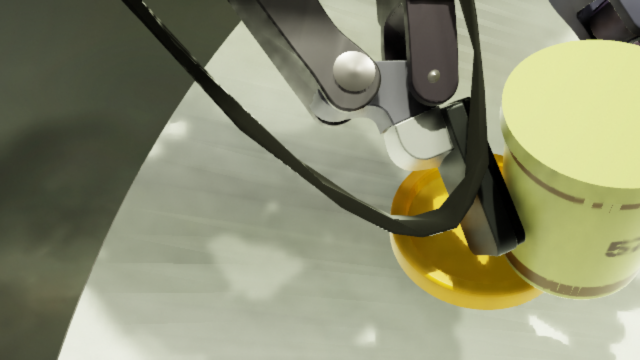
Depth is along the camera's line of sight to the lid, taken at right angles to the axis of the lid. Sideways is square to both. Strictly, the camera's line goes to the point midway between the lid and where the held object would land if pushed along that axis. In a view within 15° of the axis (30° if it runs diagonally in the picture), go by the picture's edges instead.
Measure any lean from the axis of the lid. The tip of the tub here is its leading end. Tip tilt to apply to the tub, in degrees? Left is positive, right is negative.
+2°
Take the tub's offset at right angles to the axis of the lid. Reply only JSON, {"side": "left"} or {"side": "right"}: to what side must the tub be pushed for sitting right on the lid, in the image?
{"side": "left"}
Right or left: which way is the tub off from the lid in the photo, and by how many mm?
Right, 24.3 mm
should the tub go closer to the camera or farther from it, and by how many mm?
farther from the camera, 1.0 mm
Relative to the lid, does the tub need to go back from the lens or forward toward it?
Back from the lens, 1.0 mm.
